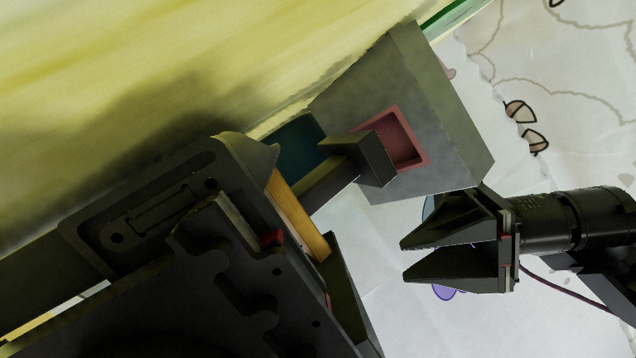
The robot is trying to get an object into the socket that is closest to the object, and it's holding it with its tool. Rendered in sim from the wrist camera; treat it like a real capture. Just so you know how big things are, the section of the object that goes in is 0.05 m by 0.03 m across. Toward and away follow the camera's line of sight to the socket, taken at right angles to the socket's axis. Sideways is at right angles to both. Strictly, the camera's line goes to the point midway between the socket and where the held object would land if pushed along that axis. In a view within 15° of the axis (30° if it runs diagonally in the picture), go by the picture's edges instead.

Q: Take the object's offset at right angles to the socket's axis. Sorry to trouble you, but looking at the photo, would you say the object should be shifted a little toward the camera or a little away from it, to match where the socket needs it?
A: away

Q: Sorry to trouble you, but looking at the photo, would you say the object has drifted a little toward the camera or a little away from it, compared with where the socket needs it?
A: toward

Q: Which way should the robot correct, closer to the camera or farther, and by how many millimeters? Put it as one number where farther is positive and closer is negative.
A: +6.1 mm

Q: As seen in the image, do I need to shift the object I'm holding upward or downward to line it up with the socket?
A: downward

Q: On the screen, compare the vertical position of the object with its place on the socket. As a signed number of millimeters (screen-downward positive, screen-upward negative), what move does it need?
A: +5.2 mm

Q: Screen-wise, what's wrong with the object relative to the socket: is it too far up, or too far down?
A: It's too far up on the screen.

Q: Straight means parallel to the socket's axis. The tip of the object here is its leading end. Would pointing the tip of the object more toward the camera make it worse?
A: Yes

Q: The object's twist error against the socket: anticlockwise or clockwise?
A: The twist error is clockwise.

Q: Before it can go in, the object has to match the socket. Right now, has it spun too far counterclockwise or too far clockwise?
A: clockwise
